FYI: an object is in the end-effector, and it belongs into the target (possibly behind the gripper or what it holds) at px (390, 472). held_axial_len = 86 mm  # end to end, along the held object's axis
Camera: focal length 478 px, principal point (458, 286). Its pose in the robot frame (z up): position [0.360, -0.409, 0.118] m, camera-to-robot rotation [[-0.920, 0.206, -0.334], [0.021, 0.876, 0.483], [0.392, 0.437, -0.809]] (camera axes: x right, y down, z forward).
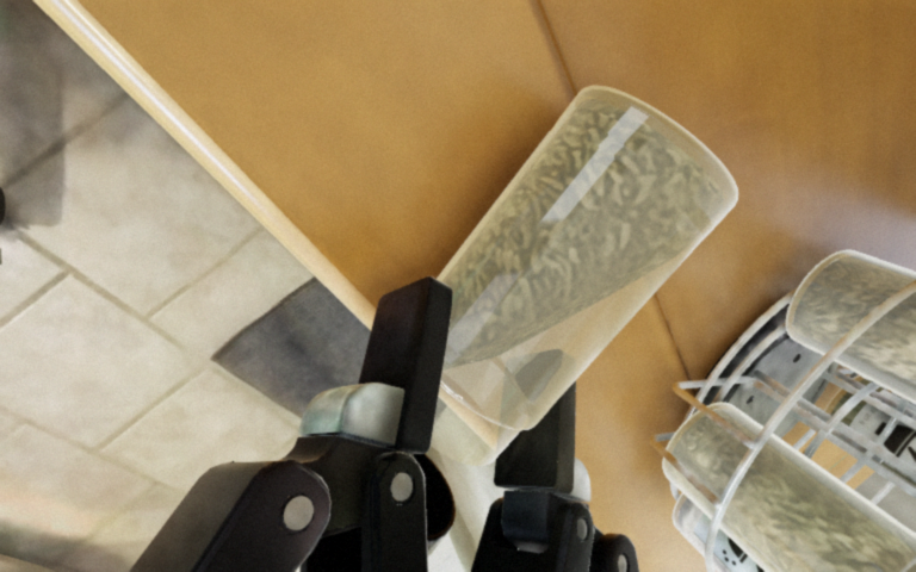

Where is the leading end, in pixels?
(440, 405)

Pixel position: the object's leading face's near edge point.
(417, 436)

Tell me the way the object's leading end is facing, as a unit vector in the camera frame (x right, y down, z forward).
[-0.60, 0.77, 0.22]

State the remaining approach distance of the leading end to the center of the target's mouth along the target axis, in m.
0.027 m

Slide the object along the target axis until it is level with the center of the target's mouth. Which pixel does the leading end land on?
(387, 479)

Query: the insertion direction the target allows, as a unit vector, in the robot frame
[0.62, 0.78, 0.00]

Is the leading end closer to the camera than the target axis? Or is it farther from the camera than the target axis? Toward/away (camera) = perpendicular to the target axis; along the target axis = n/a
closer

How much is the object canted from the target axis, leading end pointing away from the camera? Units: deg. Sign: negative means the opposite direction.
3

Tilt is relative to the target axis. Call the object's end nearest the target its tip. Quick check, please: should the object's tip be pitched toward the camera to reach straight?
Yes

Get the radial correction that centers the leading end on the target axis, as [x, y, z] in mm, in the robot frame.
[-1.8, 1.4, -3.0]

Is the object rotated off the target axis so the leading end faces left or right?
left

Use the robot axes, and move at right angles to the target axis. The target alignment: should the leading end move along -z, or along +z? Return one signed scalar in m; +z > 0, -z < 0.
-0.003
